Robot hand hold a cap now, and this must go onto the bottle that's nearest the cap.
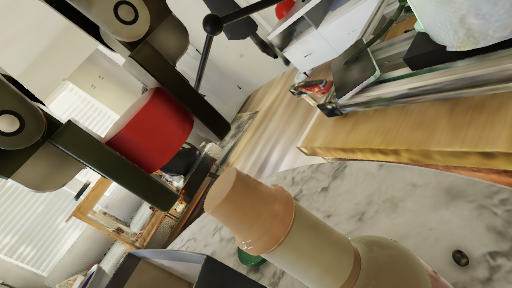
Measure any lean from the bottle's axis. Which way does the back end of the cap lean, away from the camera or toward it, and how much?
Toward the camera, 10.8 degrees.
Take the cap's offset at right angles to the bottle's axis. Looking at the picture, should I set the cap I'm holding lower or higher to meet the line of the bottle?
lower
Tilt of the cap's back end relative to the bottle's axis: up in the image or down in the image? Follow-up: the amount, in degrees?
up, 4.1 degrees
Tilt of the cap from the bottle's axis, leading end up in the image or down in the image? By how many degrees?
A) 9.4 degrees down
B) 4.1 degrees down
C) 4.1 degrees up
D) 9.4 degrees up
B
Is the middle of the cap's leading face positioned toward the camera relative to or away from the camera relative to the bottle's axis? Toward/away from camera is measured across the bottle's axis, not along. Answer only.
away
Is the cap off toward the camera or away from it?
away
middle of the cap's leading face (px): x=167, y=145
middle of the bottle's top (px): x=219, y=188
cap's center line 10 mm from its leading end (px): x=142, y=125
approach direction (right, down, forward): [0.74, 0.59, 0.34]
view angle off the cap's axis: 73.8 degrees
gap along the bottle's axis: 22 mm
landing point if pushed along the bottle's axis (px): x=220, y=181
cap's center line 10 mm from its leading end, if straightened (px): x=140, y=126
